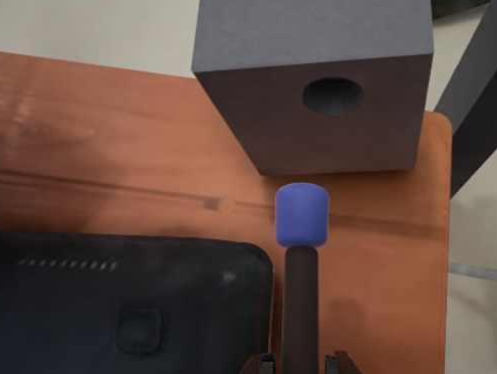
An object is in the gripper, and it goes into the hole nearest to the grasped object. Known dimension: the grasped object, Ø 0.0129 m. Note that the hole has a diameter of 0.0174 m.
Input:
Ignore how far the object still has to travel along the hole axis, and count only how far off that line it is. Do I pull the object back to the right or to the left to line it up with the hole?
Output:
right
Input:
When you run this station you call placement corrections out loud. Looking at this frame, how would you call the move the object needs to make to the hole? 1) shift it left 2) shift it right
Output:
2
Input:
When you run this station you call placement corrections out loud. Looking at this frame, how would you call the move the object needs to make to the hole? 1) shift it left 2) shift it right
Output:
2
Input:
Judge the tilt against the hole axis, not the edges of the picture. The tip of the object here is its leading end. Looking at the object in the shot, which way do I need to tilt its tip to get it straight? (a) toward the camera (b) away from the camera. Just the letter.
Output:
b
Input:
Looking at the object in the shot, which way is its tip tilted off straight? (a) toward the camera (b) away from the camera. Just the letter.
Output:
a
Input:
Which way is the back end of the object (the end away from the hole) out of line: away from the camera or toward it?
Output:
Away from the camera
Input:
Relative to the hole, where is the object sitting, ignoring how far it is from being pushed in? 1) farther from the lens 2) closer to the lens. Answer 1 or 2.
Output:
2
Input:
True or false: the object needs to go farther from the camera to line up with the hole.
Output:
True
